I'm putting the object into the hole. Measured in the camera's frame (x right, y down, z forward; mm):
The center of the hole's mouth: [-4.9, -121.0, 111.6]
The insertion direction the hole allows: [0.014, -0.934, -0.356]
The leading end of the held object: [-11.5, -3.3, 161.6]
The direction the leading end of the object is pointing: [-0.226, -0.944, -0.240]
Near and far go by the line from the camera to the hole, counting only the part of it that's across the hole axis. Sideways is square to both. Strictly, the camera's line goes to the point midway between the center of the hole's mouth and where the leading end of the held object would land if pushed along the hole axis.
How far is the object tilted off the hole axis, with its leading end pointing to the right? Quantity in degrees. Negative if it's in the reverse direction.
-13.5
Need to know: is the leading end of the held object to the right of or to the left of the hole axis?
Left
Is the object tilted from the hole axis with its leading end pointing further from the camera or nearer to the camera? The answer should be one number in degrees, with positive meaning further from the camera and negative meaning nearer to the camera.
7.4
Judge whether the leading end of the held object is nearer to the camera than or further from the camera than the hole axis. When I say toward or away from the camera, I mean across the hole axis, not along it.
Further
